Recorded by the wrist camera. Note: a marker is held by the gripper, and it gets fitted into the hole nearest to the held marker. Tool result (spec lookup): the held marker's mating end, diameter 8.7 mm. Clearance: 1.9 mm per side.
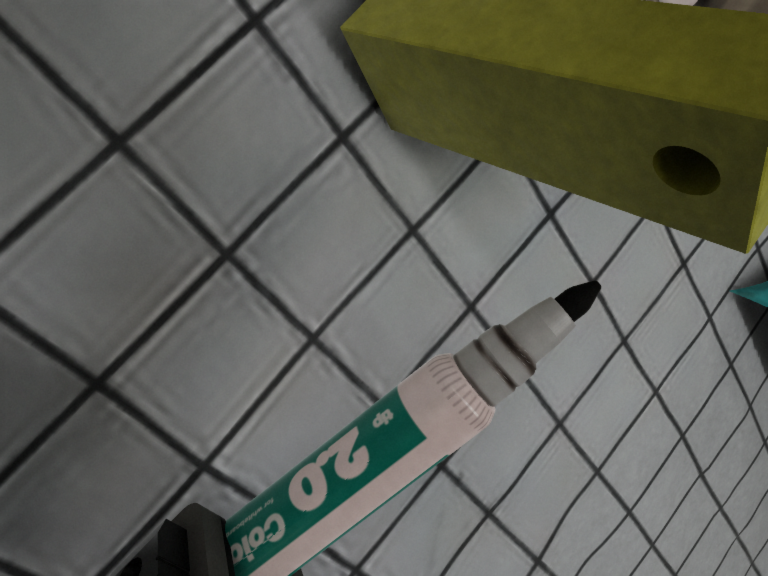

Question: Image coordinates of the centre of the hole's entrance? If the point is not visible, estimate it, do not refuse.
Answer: (685, 171)
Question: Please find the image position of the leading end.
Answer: (599, 283)
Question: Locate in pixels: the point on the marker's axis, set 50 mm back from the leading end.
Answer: (386, 447)
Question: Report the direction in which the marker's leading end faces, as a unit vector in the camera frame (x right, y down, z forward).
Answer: [0.76, -0.63, -0.14]
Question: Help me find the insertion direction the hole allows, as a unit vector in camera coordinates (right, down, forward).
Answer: [0.63, -0.75, 0.20]
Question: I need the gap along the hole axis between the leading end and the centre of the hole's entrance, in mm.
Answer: 27 mm
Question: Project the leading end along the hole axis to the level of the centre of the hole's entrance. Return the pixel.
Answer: (678, 176)
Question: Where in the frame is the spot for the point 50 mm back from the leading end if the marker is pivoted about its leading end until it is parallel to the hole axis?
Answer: (428, 514)
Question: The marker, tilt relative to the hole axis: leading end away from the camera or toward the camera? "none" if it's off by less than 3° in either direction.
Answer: toward
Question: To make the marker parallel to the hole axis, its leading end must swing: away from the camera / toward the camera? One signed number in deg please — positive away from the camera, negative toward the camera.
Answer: 16
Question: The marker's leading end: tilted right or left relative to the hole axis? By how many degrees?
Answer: right, 16°
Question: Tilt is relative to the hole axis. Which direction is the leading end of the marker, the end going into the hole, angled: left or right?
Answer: right
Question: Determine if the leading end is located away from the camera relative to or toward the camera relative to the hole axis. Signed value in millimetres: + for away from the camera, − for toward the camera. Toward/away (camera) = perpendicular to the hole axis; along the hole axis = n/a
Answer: 2
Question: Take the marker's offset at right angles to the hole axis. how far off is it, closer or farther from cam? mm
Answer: farther, 2 mm
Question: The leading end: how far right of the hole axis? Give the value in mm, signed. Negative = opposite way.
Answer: -1
